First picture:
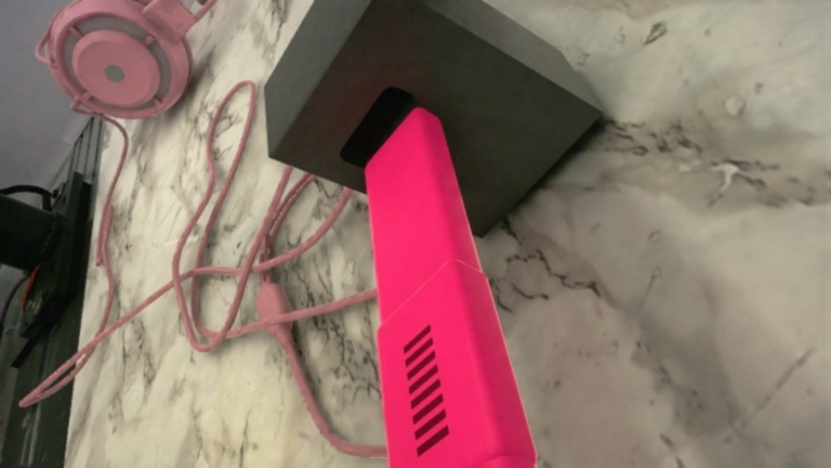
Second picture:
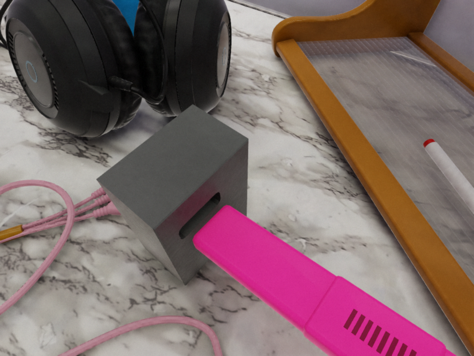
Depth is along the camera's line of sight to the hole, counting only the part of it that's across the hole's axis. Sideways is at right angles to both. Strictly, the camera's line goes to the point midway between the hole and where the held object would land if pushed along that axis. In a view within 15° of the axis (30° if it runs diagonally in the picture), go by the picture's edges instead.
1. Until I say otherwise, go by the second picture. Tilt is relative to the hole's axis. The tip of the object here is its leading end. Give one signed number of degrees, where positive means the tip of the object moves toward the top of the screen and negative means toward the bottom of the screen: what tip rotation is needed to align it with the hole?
2
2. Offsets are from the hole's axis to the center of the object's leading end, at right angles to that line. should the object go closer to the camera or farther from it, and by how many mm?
closer to the camera, 6 mm
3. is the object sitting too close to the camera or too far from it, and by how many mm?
too far from the camera, 6 mm
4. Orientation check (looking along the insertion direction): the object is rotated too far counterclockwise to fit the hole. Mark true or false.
False
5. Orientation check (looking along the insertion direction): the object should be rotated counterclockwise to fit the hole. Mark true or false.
True
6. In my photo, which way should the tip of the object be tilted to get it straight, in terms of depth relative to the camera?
Toward the camera
